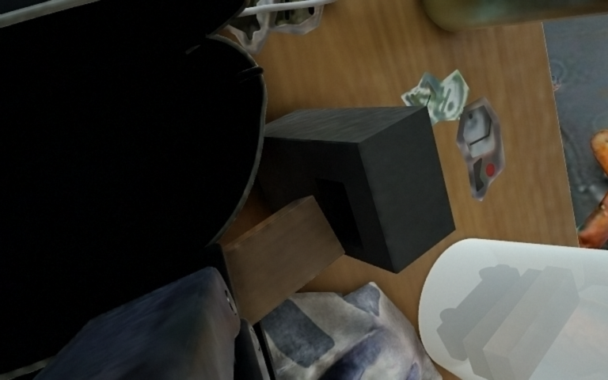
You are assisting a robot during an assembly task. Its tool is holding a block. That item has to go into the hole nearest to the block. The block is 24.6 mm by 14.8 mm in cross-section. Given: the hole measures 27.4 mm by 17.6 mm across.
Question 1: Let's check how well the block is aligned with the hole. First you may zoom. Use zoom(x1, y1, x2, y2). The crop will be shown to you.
zoom(160, 110, 400, 350)
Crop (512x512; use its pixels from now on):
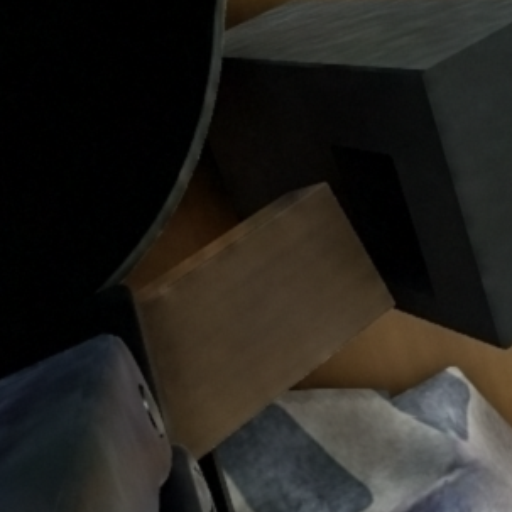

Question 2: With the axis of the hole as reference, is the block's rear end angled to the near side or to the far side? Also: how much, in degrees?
near side, 1 degree

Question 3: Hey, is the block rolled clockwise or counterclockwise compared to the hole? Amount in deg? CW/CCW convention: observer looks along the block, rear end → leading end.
counterclockwise, 16 degrees

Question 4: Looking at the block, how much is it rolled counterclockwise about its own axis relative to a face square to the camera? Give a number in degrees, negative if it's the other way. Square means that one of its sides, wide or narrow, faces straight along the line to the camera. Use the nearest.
-13

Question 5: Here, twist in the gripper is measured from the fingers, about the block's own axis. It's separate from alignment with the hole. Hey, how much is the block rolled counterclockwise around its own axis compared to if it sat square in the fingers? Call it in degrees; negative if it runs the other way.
27

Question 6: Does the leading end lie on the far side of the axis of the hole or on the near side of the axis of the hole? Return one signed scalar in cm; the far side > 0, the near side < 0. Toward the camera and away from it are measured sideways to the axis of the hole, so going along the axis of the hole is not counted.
0.49

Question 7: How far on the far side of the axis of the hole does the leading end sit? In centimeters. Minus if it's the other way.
0.49

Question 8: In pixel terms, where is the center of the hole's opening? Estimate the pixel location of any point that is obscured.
(382, 220)

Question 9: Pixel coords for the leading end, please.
(341, 246)

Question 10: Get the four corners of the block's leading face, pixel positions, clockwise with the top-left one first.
(288, 191), (327, 180), (398, 304), (354, 307)

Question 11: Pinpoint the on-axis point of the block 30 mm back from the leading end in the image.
(206, 343)

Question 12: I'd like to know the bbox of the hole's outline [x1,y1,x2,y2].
[329, 144, 436, 298]

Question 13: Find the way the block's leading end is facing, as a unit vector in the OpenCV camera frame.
[0.74, -0.48, 0.47]

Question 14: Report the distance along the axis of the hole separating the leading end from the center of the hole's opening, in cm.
0.69 cm

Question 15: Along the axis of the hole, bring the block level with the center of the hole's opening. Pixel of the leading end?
(371, 227)

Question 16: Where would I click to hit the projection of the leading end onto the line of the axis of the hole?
(351, 238)
